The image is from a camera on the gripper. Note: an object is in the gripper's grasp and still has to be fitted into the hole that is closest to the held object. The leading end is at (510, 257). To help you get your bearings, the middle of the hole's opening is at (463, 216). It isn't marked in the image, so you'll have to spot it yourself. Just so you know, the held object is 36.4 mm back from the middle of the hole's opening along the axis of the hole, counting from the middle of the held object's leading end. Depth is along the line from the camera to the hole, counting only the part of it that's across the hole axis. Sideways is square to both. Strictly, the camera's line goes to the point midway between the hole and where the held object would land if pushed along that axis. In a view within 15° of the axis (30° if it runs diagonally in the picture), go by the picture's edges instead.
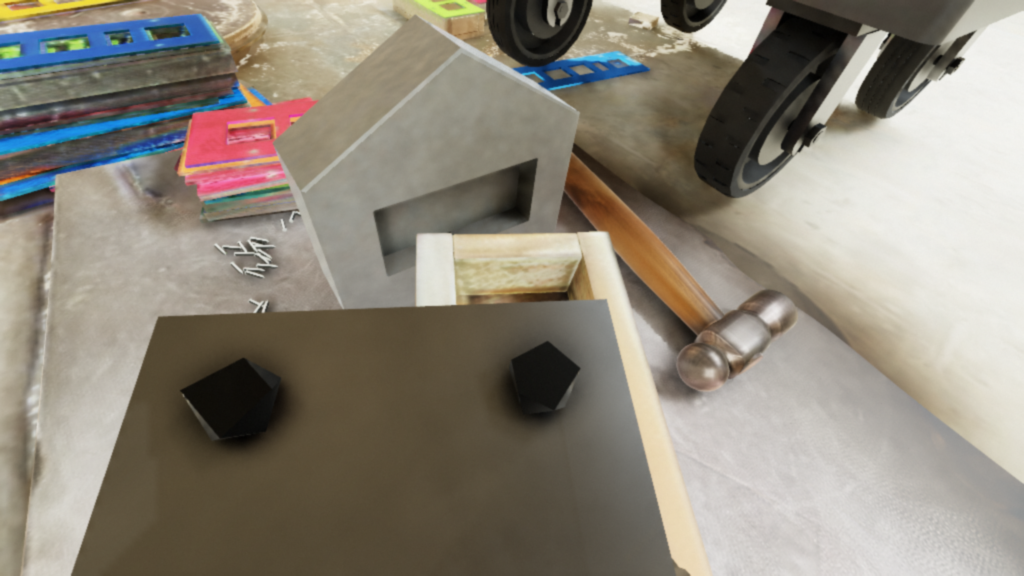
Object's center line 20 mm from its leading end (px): (516, 294)
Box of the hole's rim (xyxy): [372, 157, 538, 277]
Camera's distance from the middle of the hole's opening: 21.3 cm
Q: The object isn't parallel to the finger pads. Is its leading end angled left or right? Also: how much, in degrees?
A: 0.0°
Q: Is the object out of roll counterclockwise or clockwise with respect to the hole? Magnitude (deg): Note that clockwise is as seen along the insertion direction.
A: Counterclockwise, 0.5°
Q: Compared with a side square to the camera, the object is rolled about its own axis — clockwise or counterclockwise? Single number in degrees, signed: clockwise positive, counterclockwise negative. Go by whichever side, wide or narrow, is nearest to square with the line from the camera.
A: 11.7
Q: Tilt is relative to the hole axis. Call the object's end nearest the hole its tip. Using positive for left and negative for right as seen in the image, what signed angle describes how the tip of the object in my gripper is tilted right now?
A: -27.4°
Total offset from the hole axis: 4 mm
